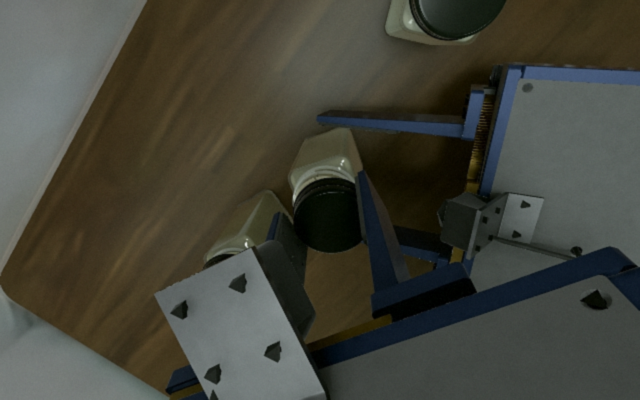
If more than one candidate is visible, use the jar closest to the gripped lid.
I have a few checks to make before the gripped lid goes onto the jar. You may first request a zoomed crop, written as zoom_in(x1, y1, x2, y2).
zoom_in(260, 130, 410, 280)
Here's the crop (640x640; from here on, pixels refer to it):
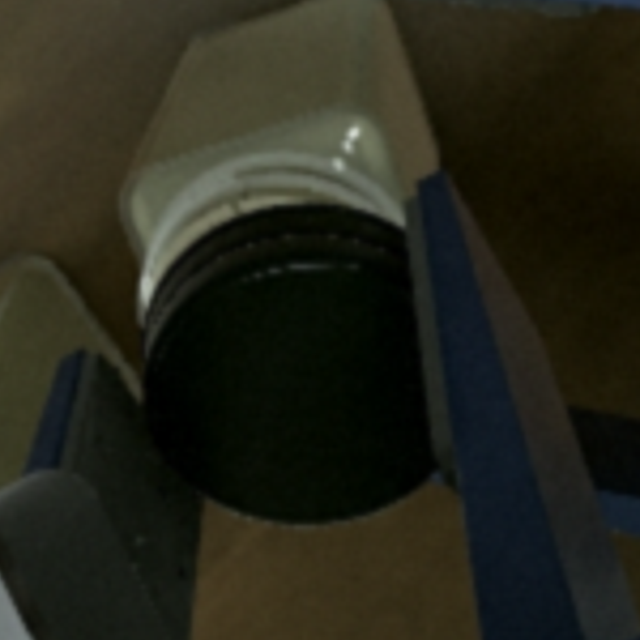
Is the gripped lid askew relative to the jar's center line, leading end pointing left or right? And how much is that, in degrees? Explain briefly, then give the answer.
Leading end at [305, 344]
10 mm back along its center line: [307, 390]
If it were straight, that would be at [301, 380]
The difference has a component of 7.6 px right
At about 8.28 px/mm, that's 7.6 / 8.28 = 0.9 mm
Its rear end leans asin(0.9 / 10) = 5° that way, so its leading end points left
Final answer: 5° left
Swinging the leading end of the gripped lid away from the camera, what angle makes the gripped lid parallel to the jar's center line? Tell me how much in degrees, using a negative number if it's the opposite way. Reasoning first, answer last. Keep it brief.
Leading end at [305, 344]
10 mm back along its center line: [307, 390]
If it were straight, that would be at [301, 380]
The difference has a component of 9.5 px away from the camera
At about 7.38 px/mm, that's 9.5 / 7.38 = 1.3 mm
Its rear end leans asin(1.3 / 10) = 7° that way, so its leading end points toward the camera
Final answer: 7
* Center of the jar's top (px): [277, 324]
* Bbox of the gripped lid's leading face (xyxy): [142, 201, 468, 472]
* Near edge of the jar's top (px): [294, 194]
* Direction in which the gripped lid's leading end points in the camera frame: [0.00, -0.52, 0.85]
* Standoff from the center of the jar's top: 5.2 mm
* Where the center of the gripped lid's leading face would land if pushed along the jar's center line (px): [307, 327]
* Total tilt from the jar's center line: 9°
